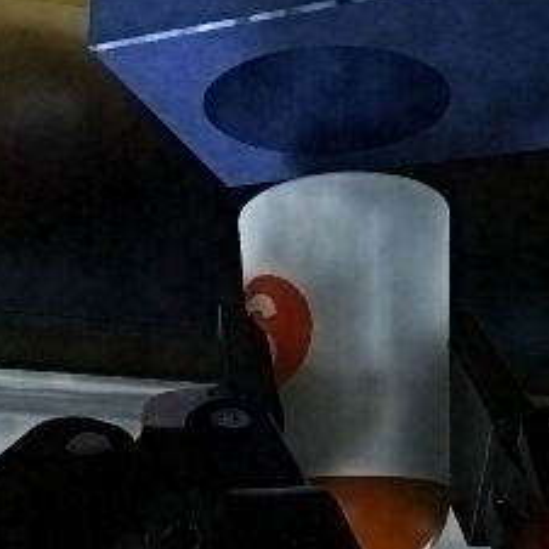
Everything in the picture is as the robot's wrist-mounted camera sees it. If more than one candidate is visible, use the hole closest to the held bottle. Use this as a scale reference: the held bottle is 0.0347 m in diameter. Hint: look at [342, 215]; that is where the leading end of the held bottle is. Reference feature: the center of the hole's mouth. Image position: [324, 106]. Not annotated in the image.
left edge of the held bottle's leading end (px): [239, 220]
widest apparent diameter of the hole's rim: 248 px
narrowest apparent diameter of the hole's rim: 109 px
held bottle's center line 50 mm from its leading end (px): [353, 517]
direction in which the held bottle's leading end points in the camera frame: [0.02, -0.95, 0.31]
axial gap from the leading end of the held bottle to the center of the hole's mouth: 13.7 mm
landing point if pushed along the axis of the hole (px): [341, 140]

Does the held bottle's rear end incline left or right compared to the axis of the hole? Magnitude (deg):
right, 1°

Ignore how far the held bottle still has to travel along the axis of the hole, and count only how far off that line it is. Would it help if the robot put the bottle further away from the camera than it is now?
No

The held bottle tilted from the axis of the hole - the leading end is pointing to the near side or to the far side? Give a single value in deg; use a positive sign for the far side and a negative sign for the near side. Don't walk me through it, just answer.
4

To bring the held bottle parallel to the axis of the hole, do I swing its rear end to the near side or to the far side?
far side
